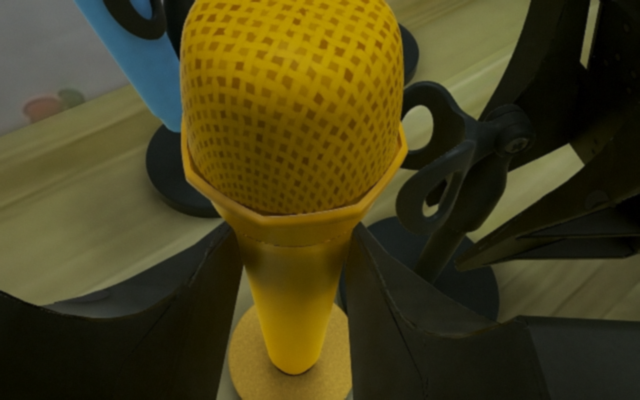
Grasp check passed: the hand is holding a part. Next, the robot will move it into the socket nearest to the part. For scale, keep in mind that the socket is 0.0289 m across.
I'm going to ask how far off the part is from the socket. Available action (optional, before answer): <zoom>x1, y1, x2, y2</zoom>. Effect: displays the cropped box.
<zoom>230, 280, 350, 400</zoom>
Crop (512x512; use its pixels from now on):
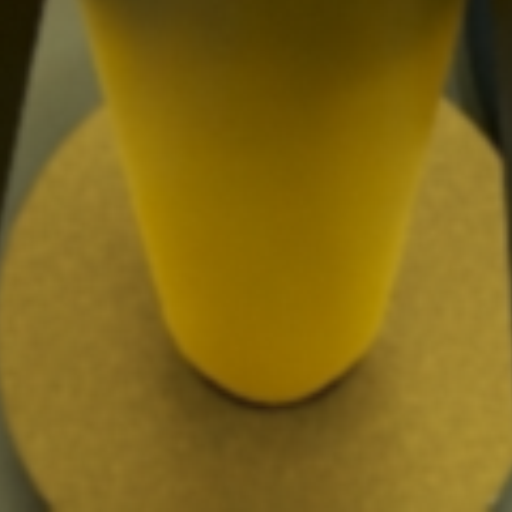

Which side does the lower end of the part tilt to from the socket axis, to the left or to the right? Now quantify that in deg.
0 degrees
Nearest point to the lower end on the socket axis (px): (274, 296)
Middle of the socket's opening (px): (274, 303)
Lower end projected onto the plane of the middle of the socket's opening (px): (275, 320)
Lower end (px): (275, 313)

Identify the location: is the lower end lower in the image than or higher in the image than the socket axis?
Lower

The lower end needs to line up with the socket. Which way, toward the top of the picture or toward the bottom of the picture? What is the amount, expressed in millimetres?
Up, 2 mm
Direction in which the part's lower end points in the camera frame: [-0.05, 0.54, 0.84]
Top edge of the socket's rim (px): (277, 203)
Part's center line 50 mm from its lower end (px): (274, 207)

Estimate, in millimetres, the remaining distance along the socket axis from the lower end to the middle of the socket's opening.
Hard to tell from nearly end-on: probably 0 to 12 mm. A side view would settle it.
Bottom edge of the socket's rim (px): (271, 410)
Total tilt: 0 degrees
